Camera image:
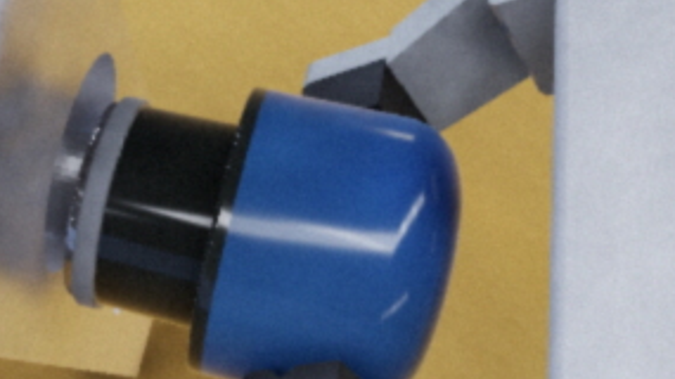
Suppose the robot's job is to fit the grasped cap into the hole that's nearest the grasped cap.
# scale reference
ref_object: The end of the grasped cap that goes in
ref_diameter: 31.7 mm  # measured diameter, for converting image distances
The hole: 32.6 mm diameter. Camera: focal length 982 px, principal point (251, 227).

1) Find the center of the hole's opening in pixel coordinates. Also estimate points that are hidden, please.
(82, 163)
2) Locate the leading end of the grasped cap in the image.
(94, 198)
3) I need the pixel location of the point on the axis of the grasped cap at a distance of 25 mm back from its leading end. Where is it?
(258, 237)
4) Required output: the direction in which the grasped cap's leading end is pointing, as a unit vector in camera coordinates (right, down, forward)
[-0.97, -0.23, 0.04]
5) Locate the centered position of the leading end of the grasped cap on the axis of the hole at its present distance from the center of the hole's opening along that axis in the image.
(97, 167)
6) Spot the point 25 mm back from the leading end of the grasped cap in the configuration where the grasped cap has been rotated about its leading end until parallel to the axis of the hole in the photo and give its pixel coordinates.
(257, 240)
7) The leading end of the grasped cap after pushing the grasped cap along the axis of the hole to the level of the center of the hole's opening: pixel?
(79, 194)
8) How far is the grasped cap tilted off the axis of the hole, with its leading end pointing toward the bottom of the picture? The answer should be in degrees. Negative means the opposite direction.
1
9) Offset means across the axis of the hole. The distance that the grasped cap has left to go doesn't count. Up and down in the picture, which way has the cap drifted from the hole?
Down
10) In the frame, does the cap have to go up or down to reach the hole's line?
It has to go up in the frame.
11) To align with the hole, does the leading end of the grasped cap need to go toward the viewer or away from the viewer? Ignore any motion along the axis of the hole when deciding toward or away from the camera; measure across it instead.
Toward
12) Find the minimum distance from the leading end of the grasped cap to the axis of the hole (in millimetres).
6
